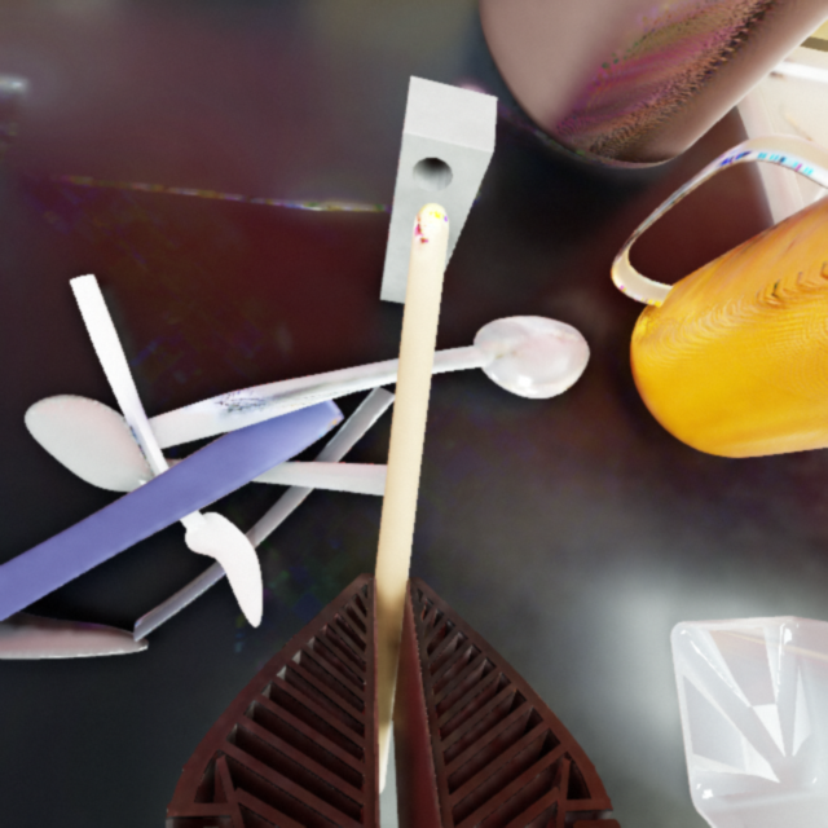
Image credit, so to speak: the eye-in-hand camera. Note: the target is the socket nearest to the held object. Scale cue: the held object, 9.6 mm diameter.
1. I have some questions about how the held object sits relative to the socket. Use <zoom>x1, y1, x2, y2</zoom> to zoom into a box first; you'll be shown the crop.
<zoom>330, 100, 550, 320</zoom>
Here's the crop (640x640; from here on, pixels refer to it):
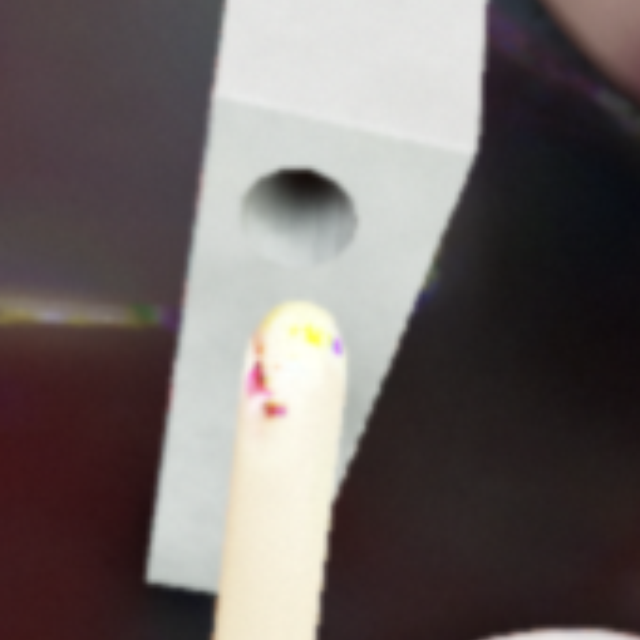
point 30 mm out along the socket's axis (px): (268, 513)
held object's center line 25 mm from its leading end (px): (273, 561)
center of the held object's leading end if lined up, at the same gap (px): (292, 270)
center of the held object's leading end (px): (300, 315)
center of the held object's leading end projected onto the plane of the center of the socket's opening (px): (305, 266)
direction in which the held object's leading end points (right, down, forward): [0.11, -0.98, 0.17]
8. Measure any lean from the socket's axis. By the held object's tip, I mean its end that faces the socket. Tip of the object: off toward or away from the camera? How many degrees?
Toward, 3°
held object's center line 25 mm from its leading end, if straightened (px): (277, 552)
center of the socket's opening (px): (297, 220)
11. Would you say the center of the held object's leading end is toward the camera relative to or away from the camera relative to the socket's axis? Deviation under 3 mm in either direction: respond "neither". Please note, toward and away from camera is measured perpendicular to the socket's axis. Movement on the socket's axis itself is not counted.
away
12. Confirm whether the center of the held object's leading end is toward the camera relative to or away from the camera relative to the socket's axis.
away
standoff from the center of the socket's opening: 5 mm
